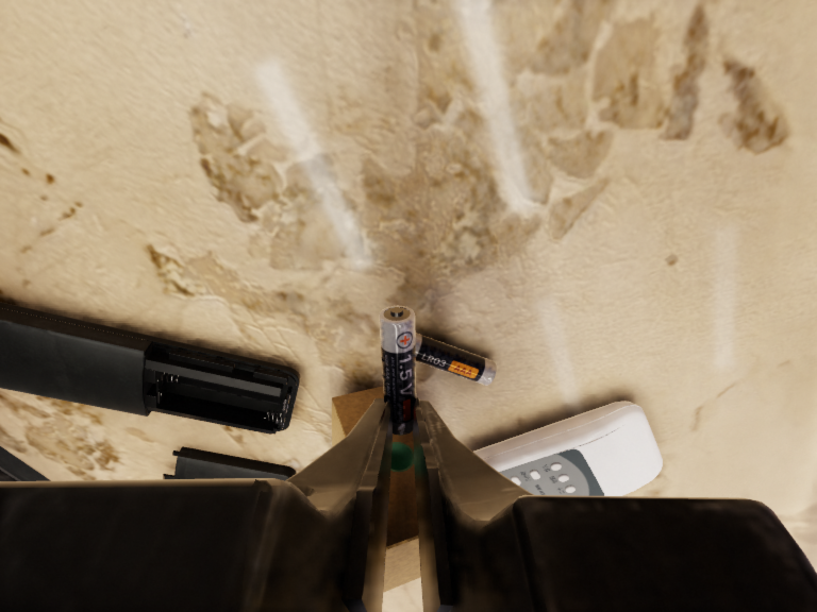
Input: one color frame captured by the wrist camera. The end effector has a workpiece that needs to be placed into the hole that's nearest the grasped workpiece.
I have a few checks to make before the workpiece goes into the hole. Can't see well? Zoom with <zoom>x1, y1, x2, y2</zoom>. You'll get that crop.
<zoom>300, 350, 490, 540</zoom>
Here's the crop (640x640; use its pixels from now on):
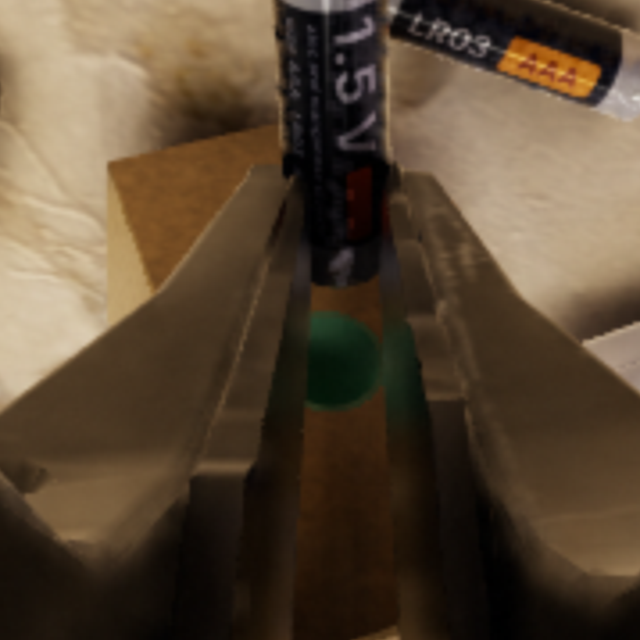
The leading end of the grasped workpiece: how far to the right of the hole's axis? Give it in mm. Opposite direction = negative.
-0.3
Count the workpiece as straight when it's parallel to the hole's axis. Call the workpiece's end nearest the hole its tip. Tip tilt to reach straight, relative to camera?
4° away from the camera.
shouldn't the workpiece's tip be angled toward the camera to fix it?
no
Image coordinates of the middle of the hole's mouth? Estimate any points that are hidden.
(328, 360)
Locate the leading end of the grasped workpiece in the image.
(339, 251)
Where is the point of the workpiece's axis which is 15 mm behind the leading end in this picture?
(335, 135)
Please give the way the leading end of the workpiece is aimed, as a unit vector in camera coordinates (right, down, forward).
[0.02, 0.87, 0.50]
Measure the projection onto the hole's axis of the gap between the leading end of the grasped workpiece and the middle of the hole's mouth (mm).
16.6
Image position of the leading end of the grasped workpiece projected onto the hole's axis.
(341, 255)
